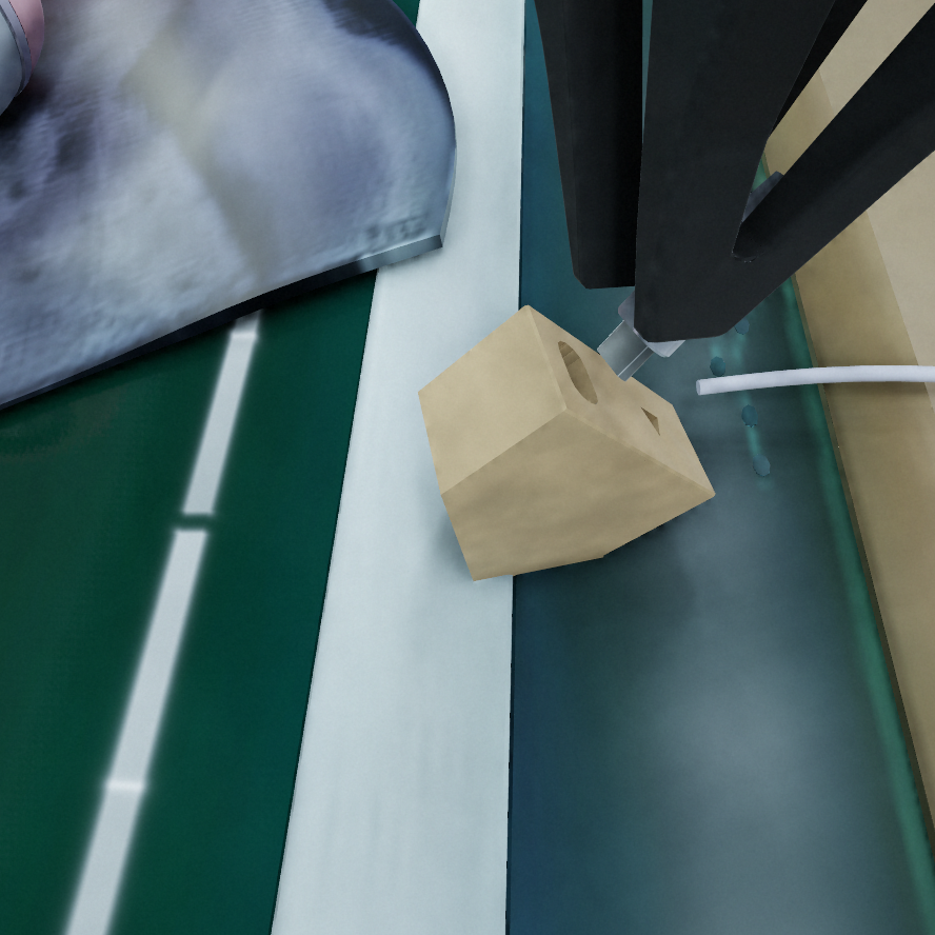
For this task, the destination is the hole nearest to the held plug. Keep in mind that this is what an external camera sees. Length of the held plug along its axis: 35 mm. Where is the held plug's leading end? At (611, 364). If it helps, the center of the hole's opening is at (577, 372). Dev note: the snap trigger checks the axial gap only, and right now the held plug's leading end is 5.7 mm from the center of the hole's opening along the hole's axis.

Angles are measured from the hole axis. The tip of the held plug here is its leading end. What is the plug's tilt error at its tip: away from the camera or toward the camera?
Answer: The tip is off by 4° toward the camera.
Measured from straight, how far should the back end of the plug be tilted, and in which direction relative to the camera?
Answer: 4°, toward the camera
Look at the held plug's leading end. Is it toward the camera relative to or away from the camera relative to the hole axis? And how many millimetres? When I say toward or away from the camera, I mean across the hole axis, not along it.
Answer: Toward, 2 mm
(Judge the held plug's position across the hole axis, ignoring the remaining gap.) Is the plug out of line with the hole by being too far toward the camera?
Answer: Yes
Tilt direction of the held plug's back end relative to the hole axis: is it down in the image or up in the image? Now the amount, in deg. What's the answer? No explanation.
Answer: Up, 12 degrees
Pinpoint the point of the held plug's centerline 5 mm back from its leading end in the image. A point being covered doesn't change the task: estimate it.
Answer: (633, 341)
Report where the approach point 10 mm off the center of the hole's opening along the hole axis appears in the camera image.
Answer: (628, 336)
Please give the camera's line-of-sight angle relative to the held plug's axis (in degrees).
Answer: 79 degrees
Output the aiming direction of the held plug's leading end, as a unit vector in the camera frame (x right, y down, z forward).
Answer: [-0.58, 0.69, 0.43]
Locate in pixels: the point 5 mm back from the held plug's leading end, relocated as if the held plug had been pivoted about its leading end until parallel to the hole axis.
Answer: (637, 346)
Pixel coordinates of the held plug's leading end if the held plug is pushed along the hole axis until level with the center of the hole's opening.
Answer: (581, 385)
